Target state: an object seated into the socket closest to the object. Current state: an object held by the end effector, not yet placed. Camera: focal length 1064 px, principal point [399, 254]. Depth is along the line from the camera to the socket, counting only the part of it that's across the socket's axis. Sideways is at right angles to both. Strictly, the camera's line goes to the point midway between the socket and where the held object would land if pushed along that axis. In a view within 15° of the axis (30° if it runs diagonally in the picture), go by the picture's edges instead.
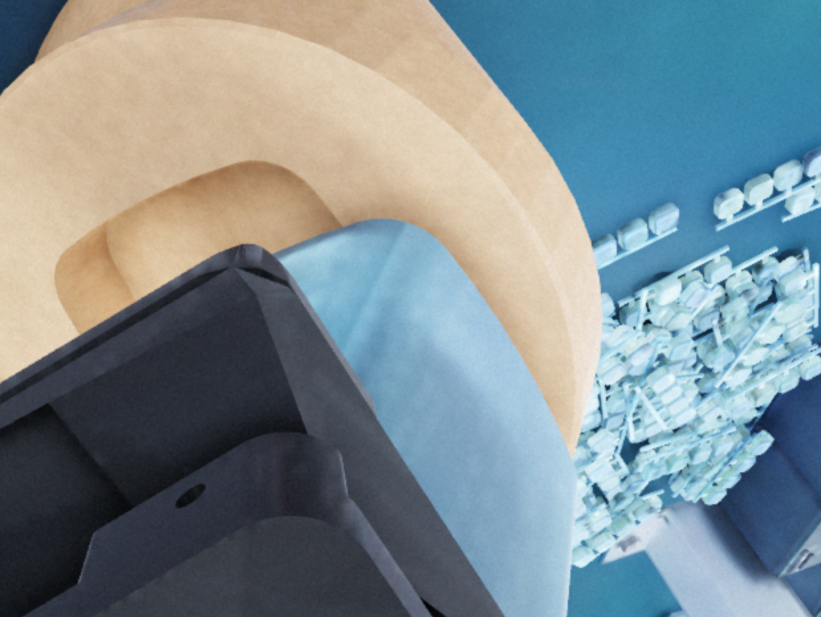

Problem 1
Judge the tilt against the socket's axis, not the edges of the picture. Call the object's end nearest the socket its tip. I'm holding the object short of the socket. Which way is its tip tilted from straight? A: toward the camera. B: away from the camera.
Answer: B

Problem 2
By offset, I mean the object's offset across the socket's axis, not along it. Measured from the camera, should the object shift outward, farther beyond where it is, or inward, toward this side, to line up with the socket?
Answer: Outward

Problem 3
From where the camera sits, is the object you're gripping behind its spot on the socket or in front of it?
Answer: In front

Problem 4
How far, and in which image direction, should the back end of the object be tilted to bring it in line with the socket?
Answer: 3° to the left

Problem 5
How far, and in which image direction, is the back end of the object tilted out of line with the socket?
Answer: 3° to the right
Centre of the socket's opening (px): [244, 350]
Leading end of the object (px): [351, 421]
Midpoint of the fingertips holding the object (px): [280, 538]
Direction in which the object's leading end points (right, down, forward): [0.20, -0.42, 0.89]
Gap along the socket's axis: 0.0172 m
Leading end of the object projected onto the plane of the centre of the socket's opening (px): [380, 371]
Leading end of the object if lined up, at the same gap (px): [207, 397]
